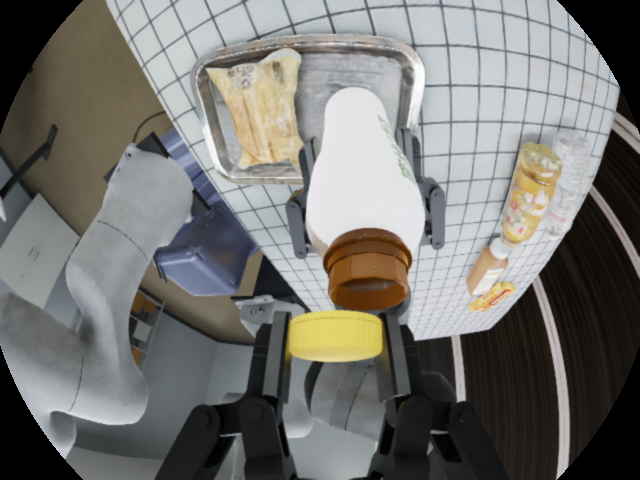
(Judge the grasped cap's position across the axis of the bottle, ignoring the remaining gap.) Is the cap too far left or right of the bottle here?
left
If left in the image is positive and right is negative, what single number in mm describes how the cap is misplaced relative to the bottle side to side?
+14 mm
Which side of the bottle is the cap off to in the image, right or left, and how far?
Left, 14 mm
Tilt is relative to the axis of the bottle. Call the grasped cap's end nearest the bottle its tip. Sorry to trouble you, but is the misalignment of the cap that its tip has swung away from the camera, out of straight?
No
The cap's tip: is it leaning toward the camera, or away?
toward
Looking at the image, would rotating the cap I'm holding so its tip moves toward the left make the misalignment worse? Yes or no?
Yes
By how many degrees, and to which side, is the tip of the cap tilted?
3° to the left
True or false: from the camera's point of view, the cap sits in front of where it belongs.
False
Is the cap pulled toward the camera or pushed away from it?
pushed
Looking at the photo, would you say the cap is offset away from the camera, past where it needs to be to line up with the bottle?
Yes
